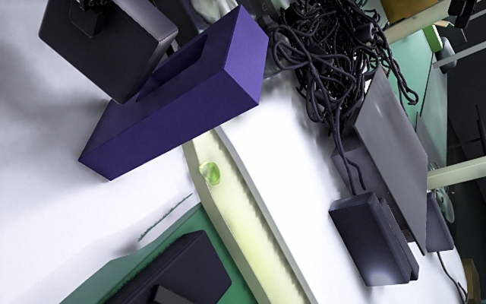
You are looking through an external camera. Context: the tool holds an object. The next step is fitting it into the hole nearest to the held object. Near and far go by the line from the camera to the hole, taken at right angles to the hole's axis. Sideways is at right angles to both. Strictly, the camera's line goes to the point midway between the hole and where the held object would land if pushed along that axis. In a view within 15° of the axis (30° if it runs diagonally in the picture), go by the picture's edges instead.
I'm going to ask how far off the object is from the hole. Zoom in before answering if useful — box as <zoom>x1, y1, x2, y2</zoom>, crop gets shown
<zoom>100, 20, 280, 200</zoom>
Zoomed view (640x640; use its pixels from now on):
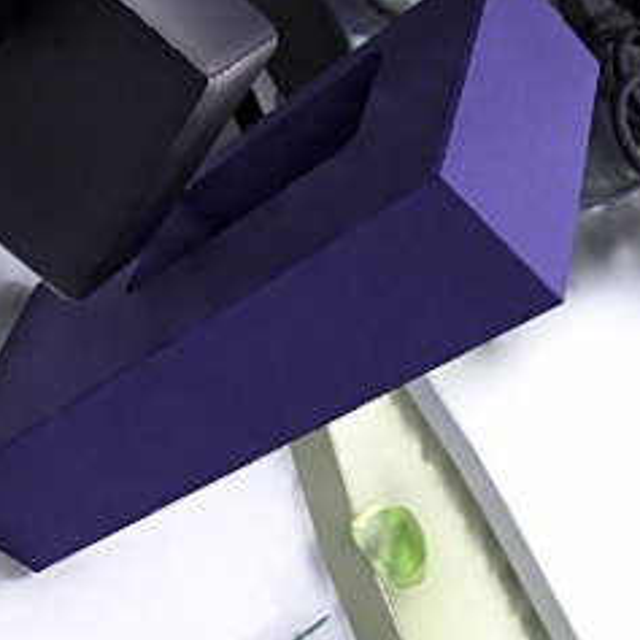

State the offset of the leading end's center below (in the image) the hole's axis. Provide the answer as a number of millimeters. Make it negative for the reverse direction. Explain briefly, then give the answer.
Leading end at (178, 179), hole at (249, 175)
Gap along the axis ≈ 13.5 mm
Pushed straight in, it lands at (230, 225)
Its miss has a component of 49.4 px down in the image
Scale that way ≈ 4.94 px/mm
Offset = 49.4 / 4.94 = 10.0 mm
Answer: 10.0

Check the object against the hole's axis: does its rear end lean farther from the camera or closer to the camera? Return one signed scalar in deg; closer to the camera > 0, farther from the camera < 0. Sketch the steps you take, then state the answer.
If it were straight, the object would be seen about 76° from end-on
It's seen about 99° from end-on
Its rear end leans 99 - 76 = 23° farther from the camera, so its leading end points closer to the camera
Answer: -23

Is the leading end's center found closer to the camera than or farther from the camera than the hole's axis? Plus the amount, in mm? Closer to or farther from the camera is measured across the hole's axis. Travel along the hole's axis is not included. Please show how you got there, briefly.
Leading end at (178, 179), hole at (249, 175)
Gap along the axis ≈ 13.5 mm
Pushed straight in, it lands at (230, 225)
Its miss has a component of 18.6 px closer to the camera
Scale that way ≈ 1.43 px/mm
Offset = 18.6 / 1.43 = 13.0 mm
Answer: closer, 13.0 mm

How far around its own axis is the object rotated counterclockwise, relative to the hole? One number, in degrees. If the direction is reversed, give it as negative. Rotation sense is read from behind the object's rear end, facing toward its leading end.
1
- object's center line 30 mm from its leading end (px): (52, 70)
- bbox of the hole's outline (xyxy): [120, 41, 387, 300]
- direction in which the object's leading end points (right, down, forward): [0.75, 0.64, 0.17]
